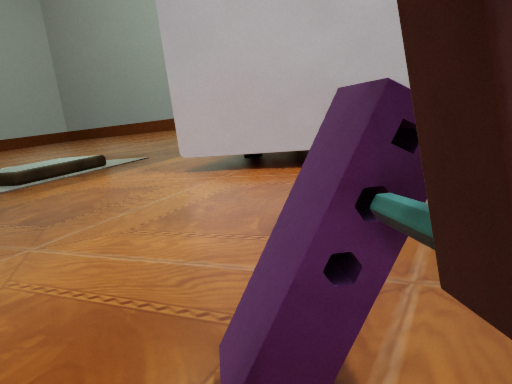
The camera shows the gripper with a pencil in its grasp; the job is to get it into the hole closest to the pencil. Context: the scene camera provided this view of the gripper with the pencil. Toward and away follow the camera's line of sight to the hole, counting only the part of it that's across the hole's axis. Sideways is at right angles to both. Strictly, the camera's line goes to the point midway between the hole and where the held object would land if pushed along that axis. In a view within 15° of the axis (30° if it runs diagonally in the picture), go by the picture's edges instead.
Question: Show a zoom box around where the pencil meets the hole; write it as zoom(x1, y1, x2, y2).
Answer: zoom(300, 140, 440, 280)
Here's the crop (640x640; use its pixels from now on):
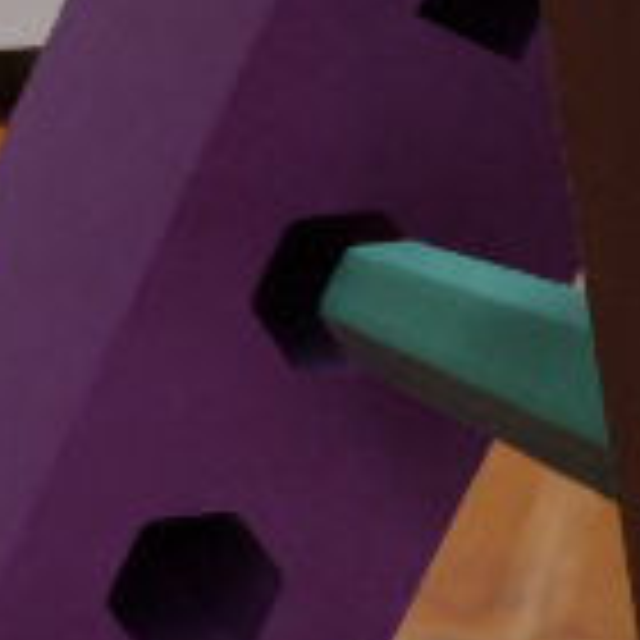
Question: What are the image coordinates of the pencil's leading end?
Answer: (383, 302)
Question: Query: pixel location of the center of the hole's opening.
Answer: (342, 294)
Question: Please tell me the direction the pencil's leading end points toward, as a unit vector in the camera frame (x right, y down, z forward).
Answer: [-0.01, -0.10, 1.00]
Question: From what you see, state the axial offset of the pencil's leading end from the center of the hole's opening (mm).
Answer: 12
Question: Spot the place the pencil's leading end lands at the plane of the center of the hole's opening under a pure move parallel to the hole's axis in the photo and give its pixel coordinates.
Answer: (315, 266)
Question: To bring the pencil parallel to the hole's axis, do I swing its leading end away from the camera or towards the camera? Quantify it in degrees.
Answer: 7° towards
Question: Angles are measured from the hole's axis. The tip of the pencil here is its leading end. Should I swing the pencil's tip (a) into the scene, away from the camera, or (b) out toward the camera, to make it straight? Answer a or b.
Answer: b
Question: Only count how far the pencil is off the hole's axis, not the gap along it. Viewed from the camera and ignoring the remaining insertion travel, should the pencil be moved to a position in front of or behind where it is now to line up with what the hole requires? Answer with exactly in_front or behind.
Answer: behind
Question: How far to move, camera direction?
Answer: 3 mm away from the camera.
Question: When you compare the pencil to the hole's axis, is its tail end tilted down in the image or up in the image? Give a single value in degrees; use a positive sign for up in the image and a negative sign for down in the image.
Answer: 2
